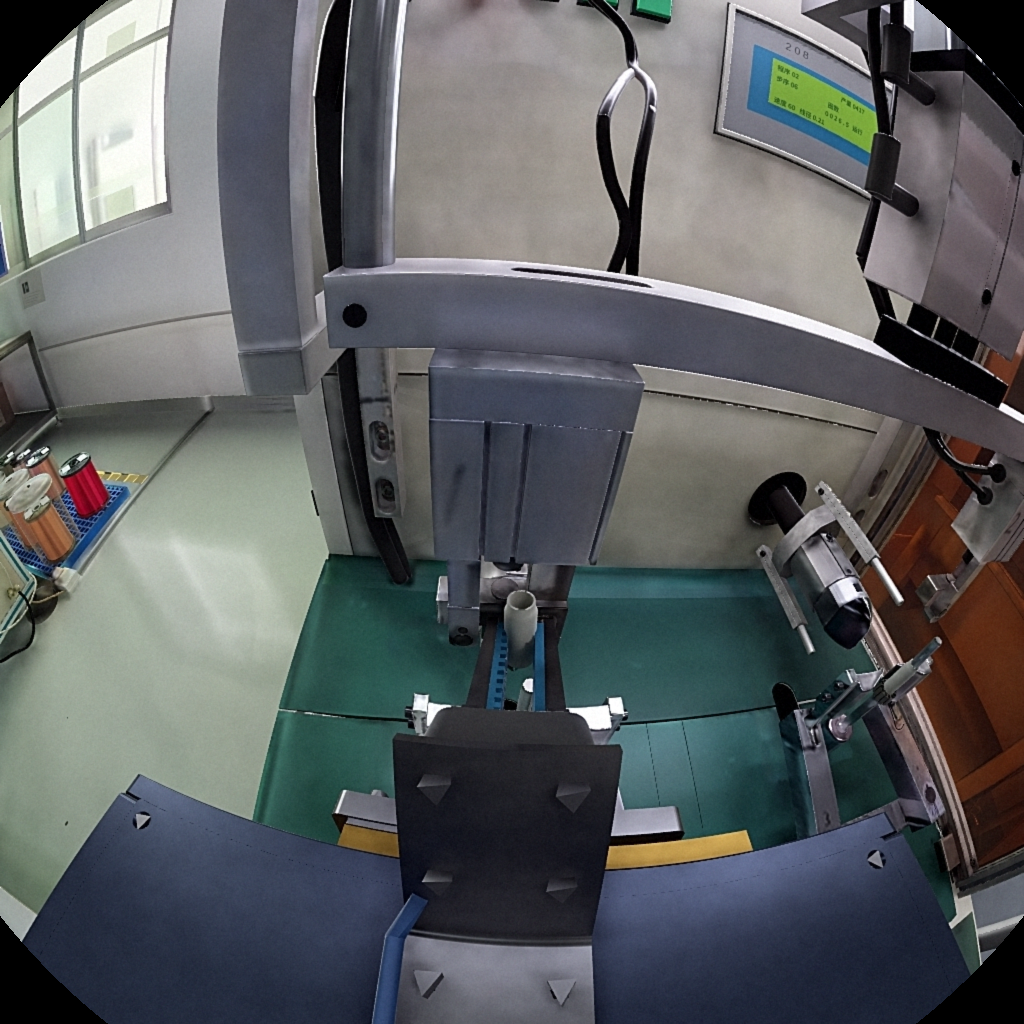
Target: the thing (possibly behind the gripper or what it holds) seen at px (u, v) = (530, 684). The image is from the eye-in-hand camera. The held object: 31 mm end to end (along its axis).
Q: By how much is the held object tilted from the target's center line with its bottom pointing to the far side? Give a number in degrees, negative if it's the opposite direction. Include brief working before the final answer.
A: If it were straight, the held object would be seen about 32° from end-on
It's seen about 37° from end-on
Its rear end leans 37 - 32 = 5° to the far side, so its bottom points to the near side
So: -5

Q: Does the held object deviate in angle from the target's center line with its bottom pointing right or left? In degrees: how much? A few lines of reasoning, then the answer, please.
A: Bottom at [519, 657]
30 mm back along its center line: [521, 601]
If it were straight, that would be at [528, 608]
The difference has a component of 8.4 px left
At about 3.14 px/mm, that's 8.4 / 3.14 = 2.7 mm
Its rear end leans asin(2.7 / 30) = 5° that way, so its bottom points right
So: right, 5°
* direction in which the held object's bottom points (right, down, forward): [-0.01, 0.83, 0.56]
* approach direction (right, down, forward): [-0.08, 0.76, 0.65]
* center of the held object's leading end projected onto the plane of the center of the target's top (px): [514, 683]
